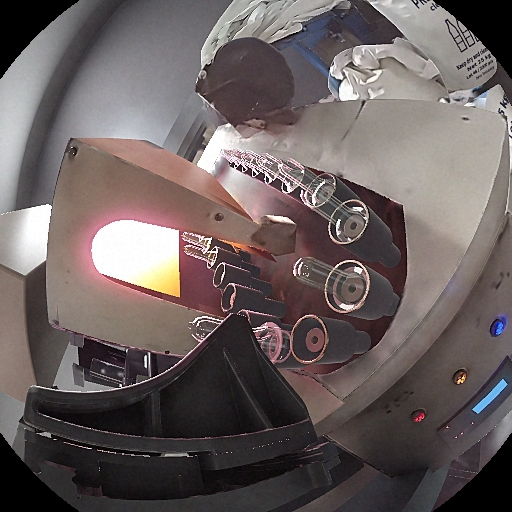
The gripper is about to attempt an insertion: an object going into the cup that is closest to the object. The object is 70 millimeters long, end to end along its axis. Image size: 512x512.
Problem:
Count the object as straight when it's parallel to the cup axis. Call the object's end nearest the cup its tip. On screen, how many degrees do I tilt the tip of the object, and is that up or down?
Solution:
4°, up
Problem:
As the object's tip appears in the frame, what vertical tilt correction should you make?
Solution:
Tip tilted up
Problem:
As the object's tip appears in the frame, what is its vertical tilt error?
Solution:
Tip tilted down
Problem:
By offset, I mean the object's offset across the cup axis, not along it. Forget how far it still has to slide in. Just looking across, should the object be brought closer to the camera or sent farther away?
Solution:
closer
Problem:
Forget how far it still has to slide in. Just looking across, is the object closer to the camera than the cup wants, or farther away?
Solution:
farther away
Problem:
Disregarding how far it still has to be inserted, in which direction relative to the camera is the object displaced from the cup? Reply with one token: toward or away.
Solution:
away
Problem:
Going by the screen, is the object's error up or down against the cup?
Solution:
The error is down on the screen.
